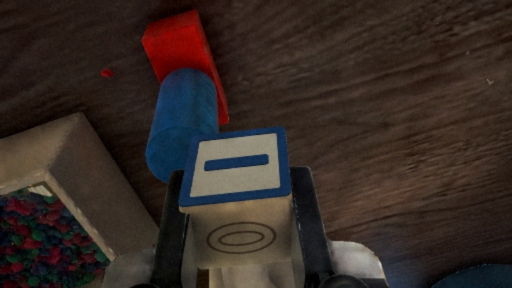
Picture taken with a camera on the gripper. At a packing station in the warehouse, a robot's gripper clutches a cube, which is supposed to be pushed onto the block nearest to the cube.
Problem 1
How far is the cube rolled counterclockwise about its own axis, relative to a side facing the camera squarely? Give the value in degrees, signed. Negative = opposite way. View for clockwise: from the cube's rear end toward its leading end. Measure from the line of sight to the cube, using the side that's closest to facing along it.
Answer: 5
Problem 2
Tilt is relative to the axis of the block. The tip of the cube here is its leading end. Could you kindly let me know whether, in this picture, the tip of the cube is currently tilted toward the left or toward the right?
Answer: The tip is tilted toward the right.
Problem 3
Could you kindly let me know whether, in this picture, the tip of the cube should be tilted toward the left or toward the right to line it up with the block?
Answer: The tip should be tilted toward the left.
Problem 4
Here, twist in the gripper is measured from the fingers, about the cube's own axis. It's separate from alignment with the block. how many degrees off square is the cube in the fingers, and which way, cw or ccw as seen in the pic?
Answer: 5° ccw
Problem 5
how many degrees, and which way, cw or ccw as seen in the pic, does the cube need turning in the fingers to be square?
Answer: 5° cw
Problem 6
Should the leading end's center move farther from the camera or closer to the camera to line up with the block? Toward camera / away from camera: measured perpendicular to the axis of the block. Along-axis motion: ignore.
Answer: Farther
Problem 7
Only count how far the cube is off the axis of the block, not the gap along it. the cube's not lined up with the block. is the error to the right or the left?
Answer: to the right
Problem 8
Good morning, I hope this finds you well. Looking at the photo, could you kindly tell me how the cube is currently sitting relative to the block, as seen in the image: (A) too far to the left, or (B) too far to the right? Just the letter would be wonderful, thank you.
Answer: B
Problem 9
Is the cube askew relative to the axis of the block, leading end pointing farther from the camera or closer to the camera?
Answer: Closer
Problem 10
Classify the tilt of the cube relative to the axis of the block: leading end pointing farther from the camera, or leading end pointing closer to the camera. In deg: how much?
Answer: Closer, 7 degrees
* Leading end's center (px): x=243, y=166
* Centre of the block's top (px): x=183, y=158
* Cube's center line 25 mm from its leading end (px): x=244, y=225
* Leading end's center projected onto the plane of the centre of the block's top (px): x=238, y=130
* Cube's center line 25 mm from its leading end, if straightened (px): x=250, y=218
